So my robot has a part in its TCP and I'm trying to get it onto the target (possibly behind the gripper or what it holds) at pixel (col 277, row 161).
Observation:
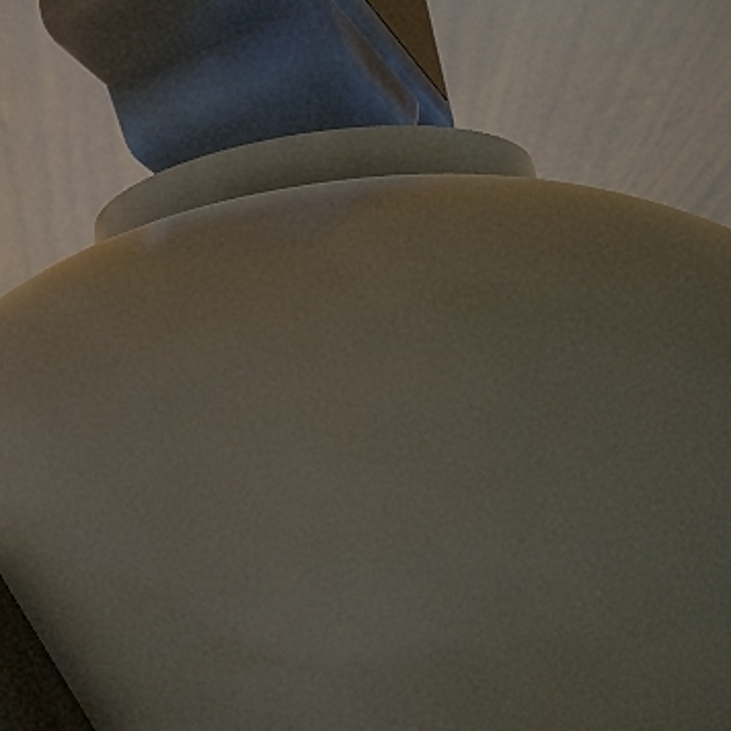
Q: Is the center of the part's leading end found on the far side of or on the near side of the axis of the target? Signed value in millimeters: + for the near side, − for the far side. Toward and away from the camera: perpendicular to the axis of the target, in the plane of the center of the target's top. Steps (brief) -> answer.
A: Leading end at (310, 208), target at (277, 161)
Gap along the axis ≈ 8.3 mm
Pushed straight on, it lands at (301, 154)
Its miss has a component of 2.3 px to the near side
Scale that way ≈ 4.32 px/mm
Offset = 2.3 / 4.32 = 0.5 mm
=> 0.5

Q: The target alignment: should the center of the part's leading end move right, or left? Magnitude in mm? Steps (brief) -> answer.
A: Leading end at (310, 208), target at (277, 161)
Gap along the axis ≈ 8.3 mm
Pushed straight on, it lands at (301, 154)
Its miss has a component of 24.6 px right
Scale that way ≈ 7.72 px/mm
Offset = 24.6 / 7.72 = 3.2 mm
=> left, 3.2 mm

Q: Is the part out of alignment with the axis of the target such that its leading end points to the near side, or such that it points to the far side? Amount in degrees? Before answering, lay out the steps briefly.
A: If it were straight, the part would be seen about 58° from end-on
It's seen about 73° from end-on
Its tail end leans 73 - 58 = 15° to the far side, so its leading end points to the near side
=> near side, 15°

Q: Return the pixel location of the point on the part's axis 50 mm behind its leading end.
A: (370, 618)

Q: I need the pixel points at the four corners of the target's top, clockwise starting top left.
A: (137, 165), (341, 74), (416, 156), (224, 233)

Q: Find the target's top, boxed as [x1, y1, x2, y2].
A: [137, 74, 416, 233]

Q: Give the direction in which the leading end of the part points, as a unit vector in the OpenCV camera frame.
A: [-0.10, -0.95, 0.29]

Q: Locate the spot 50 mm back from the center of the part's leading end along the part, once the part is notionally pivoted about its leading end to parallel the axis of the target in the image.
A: (375, 603)

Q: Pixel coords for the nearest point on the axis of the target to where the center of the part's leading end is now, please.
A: (285, 214)
